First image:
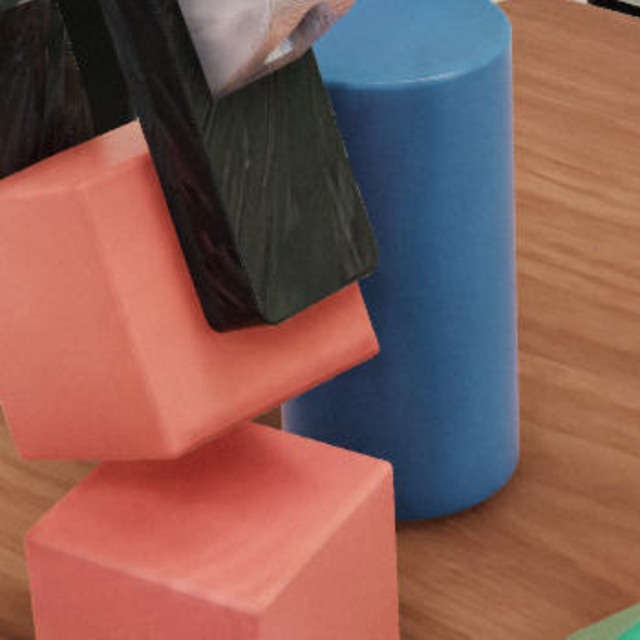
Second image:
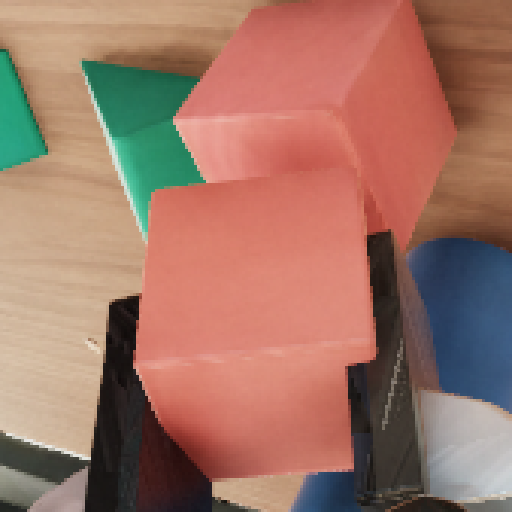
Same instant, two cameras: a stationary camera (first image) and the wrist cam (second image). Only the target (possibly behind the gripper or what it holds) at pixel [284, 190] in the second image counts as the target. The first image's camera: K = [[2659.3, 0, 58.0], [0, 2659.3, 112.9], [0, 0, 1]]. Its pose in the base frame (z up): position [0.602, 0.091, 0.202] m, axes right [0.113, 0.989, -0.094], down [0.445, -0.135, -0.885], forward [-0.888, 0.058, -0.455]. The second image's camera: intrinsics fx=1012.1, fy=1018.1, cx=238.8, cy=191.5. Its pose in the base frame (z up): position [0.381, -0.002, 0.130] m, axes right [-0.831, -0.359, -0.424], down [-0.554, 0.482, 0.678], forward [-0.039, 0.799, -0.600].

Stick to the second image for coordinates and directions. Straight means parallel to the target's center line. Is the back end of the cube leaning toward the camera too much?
Yes

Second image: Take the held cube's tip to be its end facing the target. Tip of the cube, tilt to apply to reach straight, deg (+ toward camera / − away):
9.8°

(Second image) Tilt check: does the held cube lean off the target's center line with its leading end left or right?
Left

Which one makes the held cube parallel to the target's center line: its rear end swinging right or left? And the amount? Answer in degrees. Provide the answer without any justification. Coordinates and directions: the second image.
Left, 23.3°

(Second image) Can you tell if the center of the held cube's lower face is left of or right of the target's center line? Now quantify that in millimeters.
Right, 2.0 mm

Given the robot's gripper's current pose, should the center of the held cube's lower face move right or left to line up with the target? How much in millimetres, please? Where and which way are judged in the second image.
Left, 2.0 mm

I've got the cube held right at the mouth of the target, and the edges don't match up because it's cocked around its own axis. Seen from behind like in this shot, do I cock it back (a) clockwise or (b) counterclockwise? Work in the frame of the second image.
b

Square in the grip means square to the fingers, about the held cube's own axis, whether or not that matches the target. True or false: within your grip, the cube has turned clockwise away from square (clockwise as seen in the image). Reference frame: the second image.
True

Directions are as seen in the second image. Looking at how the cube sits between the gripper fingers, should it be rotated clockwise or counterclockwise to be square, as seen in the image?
Counterclockwise

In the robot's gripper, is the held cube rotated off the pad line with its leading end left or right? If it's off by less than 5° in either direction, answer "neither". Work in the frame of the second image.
neither
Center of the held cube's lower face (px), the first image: [198, 408]
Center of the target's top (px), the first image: [209, 496]
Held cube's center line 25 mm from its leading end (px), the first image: [122, 187]
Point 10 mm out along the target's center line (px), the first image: [202, 418]
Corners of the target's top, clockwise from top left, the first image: [17, 533], [167, 393], [397, 459], [257, 613]
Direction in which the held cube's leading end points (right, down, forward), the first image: [0.32, 0.94, 0.09]
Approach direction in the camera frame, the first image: [0.09, 0.89, 0.46]
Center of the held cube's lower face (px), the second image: [269, 244]
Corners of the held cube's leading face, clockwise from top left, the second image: [149, 186], [359, 161], [374, 296], [193, 314]
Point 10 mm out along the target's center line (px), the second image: [257, 237]
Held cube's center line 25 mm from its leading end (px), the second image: [272, 393]
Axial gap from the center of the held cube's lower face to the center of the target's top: 10.0 mm
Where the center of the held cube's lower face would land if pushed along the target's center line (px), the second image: [295, 197]
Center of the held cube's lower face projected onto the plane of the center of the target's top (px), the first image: [205, 486]
